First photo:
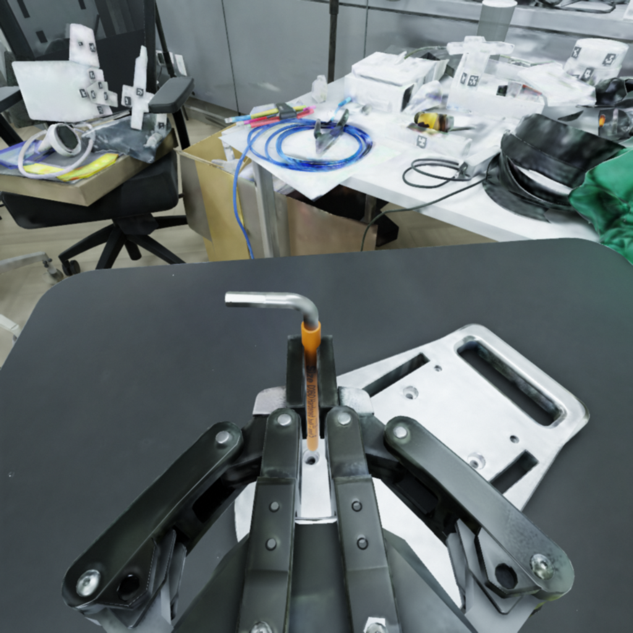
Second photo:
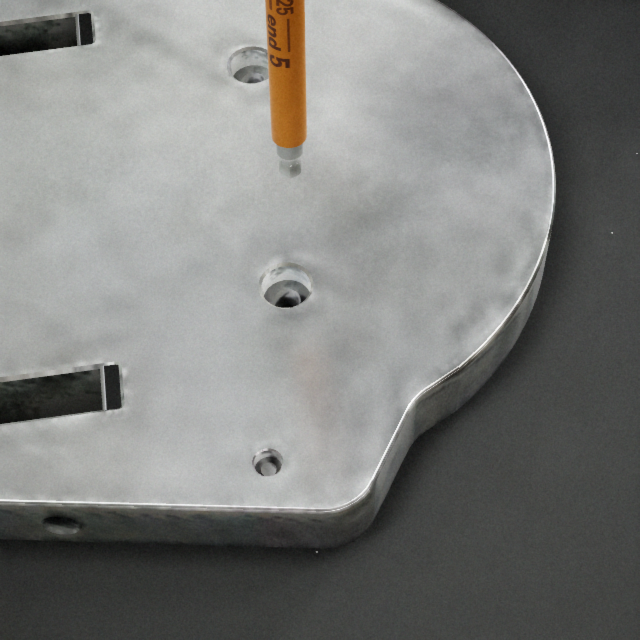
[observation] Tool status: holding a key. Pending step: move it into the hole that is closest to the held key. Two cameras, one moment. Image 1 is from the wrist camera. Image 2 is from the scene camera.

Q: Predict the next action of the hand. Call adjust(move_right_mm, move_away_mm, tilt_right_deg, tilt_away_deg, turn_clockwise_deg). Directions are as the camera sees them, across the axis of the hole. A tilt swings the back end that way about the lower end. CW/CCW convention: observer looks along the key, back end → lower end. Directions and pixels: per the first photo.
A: adjust(-1.4, 9.9, 0, 5, 0)
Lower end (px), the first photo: (312, 451)
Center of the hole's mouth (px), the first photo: (311, 456)
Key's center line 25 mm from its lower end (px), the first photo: (312, 437)
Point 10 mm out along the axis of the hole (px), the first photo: (310, 450)
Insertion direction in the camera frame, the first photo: [0.01, 0.69, 0.73]
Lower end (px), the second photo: (290, 172)
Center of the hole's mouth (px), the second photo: (285, 285)
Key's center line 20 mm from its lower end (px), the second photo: (288, 107)
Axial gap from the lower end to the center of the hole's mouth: 31.0 mm
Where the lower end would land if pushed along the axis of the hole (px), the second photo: (296, 251)
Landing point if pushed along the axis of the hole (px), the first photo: (313, 469)
